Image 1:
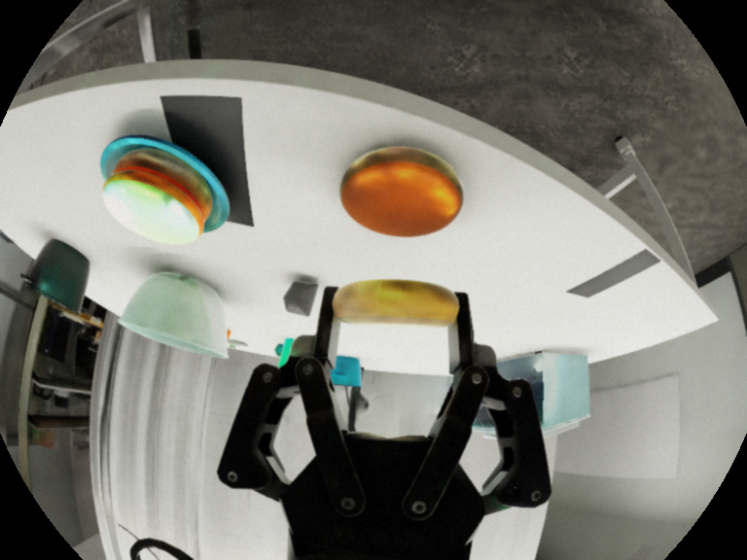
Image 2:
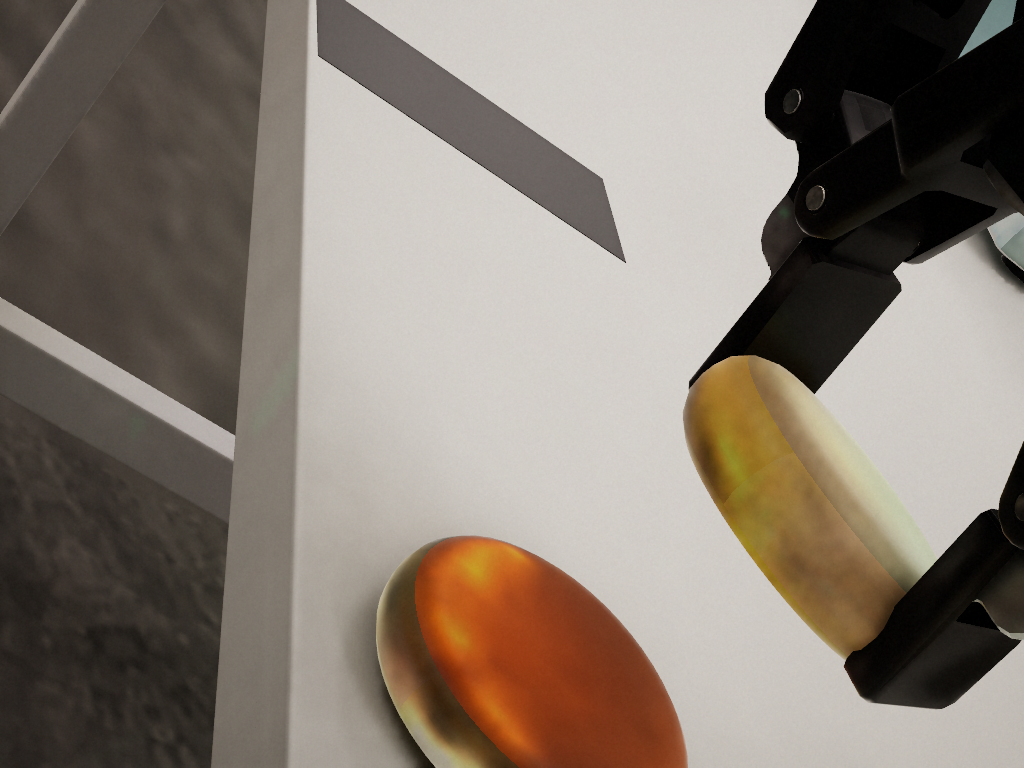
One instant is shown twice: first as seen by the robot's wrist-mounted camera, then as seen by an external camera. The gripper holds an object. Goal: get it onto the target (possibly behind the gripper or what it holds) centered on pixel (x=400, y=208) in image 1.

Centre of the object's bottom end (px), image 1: [398, 288]
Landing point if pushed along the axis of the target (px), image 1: [400, 227]

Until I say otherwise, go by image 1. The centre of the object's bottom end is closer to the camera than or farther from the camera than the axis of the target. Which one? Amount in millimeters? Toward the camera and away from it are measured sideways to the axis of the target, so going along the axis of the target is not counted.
Farther, 17.0 mm

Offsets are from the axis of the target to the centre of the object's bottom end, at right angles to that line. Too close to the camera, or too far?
Too far.
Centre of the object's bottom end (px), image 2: [775, 545]
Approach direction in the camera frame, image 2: [-0.62, 0.67, 0.40]

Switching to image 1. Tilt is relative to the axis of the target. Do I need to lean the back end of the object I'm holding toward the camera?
Yes.

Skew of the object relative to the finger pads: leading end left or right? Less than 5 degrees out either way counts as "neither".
neither
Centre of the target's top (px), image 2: [565, 667]
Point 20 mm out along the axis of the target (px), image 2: [641, 594]
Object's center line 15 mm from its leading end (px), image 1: [396, 318]
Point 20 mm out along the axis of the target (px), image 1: [399, 240]
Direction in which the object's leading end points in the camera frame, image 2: [-0.76, 0.60, 0.25]
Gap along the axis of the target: 38.0 mm
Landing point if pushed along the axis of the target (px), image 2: [630, 681]

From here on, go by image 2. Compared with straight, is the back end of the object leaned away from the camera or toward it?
Away from the camera

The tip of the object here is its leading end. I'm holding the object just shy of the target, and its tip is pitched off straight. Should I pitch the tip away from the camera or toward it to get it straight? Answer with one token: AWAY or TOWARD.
AWAY

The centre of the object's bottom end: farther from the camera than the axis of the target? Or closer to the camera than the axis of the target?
Farther

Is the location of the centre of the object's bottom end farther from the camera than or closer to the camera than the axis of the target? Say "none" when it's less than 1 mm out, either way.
Farther
